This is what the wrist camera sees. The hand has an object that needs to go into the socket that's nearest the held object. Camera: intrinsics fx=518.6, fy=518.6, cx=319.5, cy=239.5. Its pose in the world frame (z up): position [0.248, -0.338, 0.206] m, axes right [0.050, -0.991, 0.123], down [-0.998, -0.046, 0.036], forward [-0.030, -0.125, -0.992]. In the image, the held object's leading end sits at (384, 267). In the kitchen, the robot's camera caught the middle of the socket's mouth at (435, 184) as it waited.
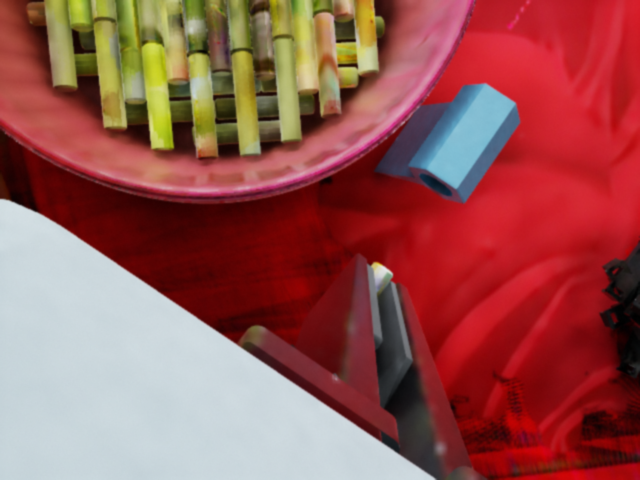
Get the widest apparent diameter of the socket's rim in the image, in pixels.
39
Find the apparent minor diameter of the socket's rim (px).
10
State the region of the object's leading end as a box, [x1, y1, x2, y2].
[375, 260, 394, 274]
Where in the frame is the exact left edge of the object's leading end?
(374, 260)
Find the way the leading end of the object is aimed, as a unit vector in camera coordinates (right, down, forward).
[0.58, -0.81, 0.02]
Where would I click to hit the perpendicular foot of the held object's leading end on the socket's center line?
(380, 265)
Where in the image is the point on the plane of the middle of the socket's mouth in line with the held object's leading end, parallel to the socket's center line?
(441, 185)
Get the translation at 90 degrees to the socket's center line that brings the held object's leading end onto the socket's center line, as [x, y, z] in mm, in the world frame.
[0.5, 0.8, -3.1]
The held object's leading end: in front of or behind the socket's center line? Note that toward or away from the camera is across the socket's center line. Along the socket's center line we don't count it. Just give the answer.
in front
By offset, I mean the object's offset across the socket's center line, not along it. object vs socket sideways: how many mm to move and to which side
1.7 mm, left
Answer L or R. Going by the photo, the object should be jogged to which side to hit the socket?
L
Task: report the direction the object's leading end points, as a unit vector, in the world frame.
[0.84, -0.54, 0.03]
